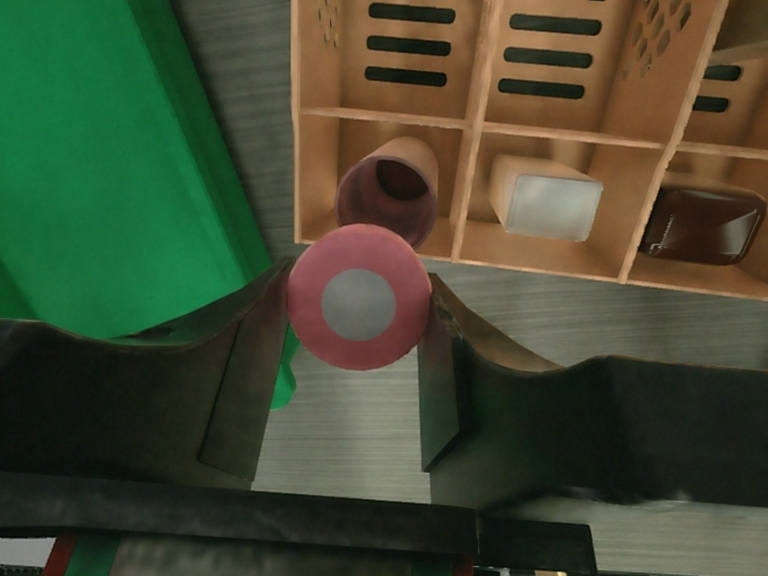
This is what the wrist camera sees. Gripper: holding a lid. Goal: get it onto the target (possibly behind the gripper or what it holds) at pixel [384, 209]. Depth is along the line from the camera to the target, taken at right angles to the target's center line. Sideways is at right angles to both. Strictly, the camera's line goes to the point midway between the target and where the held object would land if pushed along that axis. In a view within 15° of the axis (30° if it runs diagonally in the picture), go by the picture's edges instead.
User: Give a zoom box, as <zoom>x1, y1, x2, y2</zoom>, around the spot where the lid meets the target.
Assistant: <zoom>210, 80, 530, 400</zoom>
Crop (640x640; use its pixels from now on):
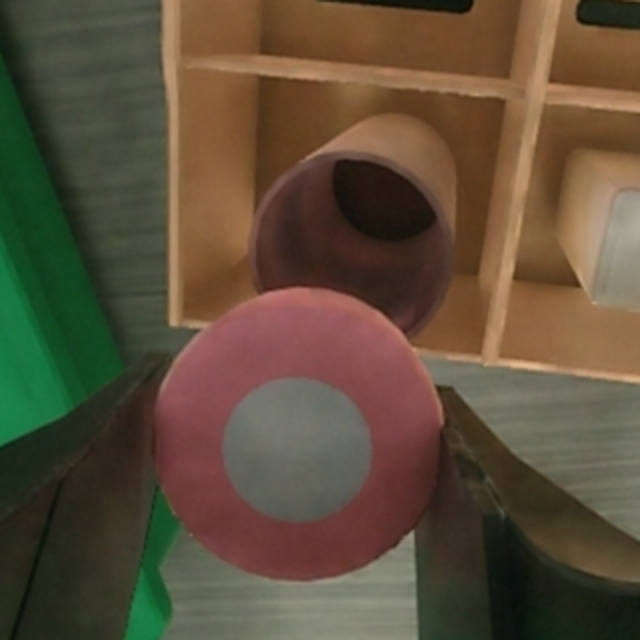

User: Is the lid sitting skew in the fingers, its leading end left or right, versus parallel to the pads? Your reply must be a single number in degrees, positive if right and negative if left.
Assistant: 0

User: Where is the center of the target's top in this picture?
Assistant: (349, 258)

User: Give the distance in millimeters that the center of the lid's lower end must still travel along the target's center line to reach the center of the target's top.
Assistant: Can't tell exactly when looking along the axis: roughly 24 to 42 mm. A look from the side would help.

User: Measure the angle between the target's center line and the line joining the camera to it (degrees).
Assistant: 14°

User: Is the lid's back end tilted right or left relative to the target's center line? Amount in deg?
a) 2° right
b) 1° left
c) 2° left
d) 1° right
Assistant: a

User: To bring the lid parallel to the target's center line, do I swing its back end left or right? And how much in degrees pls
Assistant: Left, 2°

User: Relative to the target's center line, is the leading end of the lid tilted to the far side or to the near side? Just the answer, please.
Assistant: Far side

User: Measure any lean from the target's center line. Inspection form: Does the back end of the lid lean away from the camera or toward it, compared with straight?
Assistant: The back end leans 13° toward the camera.

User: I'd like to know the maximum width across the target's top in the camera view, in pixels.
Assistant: 210 px

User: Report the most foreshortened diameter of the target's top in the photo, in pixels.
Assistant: 203 px

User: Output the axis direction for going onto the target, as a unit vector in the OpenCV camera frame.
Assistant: [0.12, -0.40, 0.91]

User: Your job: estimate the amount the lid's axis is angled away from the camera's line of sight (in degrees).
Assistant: 12°

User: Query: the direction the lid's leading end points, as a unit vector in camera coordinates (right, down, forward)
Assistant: [-0.01, -0.21, 0.98]

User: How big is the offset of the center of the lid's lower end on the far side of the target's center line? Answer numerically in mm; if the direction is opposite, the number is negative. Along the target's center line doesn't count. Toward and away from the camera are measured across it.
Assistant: 20.6

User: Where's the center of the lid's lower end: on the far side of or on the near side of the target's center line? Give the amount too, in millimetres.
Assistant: Far side, 20.6 mm

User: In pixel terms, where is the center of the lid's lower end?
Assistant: (304, 415)
